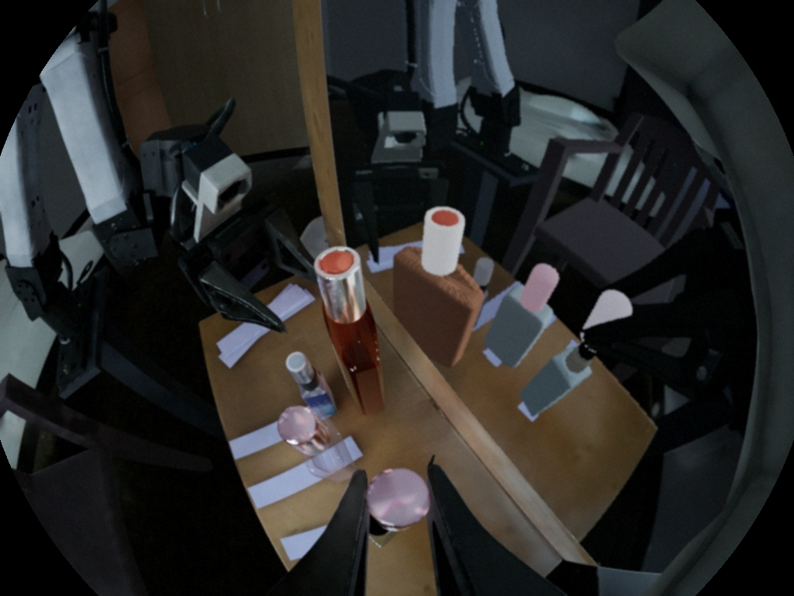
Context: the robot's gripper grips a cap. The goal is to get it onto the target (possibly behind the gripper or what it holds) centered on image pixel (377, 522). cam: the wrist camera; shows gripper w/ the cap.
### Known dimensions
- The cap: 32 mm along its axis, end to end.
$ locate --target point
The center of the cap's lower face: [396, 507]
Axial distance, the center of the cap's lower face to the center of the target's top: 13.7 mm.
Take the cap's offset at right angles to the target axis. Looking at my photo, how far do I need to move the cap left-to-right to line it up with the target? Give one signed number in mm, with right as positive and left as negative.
-7.9 mm

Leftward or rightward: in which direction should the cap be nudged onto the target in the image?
Leftward

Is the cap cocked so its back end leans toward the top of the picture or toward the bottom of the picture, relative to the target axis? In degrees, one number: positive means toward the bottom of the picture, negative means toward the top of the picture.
-9.0

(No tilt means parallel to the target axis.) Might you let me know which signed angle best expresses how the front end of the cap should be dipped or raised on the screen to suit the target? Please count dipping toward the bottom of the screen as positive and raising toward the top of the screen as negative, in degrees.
-9.0°

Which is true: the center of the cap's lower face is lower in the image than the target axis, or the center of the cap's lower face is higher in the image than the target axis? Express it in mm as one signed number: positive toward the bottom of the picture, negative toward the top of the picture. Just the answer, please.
-7.7

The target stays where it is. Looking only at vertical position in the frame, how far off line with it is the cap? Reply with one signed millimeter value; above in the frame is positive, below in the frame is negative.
+7.7 mm

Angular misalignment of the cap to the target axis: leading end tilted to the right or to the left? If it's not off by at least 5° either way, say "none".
none
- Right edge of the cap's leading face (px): [421, 507]
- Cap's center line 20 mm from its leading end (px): [397, 501]
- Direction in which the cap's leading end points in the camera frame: [-0.02, 0.74, 0.67]
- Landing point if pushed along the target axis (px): [396, 506]
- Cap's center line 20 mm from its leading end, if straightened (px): [396, 510]
